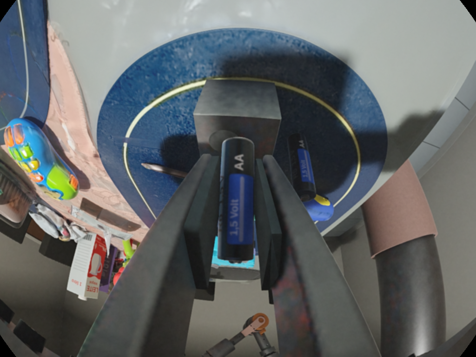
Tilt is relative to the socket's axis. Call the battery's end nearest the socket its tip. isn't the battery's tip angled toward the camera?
yes
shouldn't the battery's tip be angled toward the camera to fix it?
no
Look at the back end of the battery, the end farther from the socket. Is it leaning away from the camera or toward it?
Away
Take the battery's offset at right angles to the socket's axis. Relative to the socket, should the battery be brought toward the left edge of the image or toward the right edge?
It should be brought toward the left edge.
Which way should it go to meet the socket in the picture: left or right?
Left
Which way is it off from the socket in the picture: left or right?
Right
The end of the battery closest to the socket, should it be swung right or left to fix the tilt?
It should be swung right.
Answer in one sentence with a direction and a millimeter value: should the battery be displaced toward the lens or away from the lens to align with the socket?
It should be displaced 7.9 mm away from the lens.
